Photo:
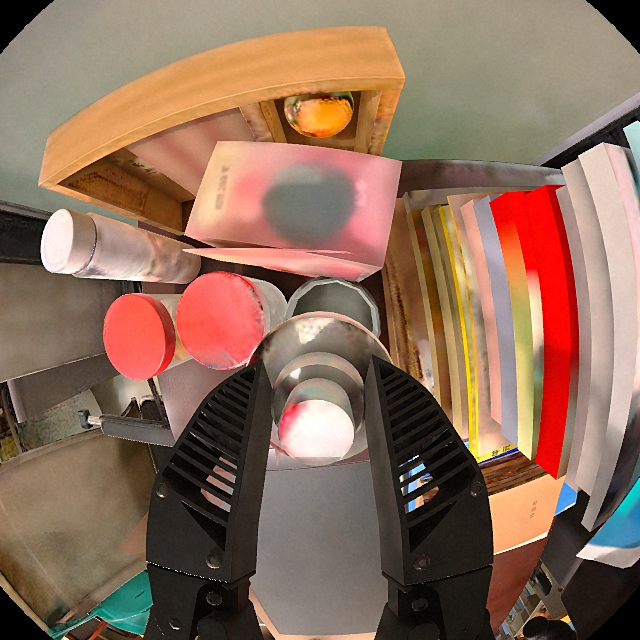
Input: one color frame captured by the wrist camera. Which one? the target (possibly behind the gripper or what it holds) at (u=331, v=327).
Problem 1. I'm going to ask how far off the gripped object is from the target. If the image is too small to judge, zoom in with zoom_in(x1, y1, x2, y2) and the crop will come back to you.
zoom_in(200, 230, 490, 520)
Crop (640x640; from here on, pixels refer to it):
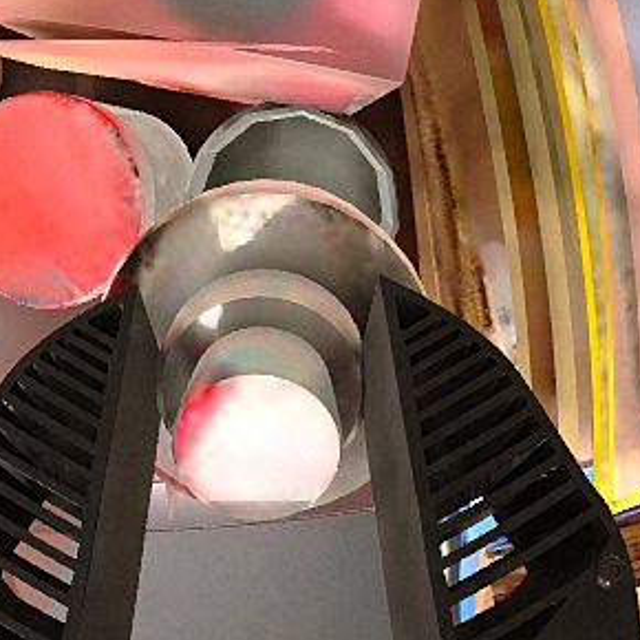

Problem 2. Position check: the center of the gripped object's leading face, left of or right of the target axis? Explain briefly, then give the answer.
Leading end at (266, 331), target at (290, 214)
Gap along the axis ≈ 34.8 mm
Pushed straight on, it lands at (272, 292)
Its miss has a component of 17.7 px left
Scale that way ≈ 3.95 px/mm
Offset = 17.7 / 3.95 = 4.5 mm
Answer: Left

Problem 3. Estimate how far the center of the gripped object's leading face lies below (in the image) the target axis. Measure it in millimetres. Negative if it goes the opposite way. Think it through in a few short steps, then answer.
Leading end at (266, 331), target at (290, 214)
Gap along the axis ≈ 34.8 mm
Pushed straight on, it lands at (272, 292)
Its miss has a component of 78.4 px down in the image
Scale that way ≈ 3.89 px/mm
Offset = 78.4 / 3.89 = 20.2 mm
Answer: 20.2

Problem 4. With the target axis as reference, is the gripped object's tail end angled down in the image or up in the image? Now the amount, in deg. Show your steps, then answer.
Leading end at (266, 331)
50 mm back along its center line: (257, 434)
If it were straight, that would be at (248, 441)
The difference has a component of 7.0 px up in the image
At about 6.91 px/mm, that's 7.0 / 6.91 = 1.0 mm
Its tail end leans asin(1.0 / 50) = 1° that way, so its leading end points down in the image
Answer: 1 deg up

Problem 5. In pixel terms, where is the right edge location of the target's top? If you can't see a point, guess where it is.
(398, 214)

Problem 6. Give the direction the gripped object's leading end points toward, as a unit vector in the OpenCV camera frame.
[0.03, -0.06, 1.00]
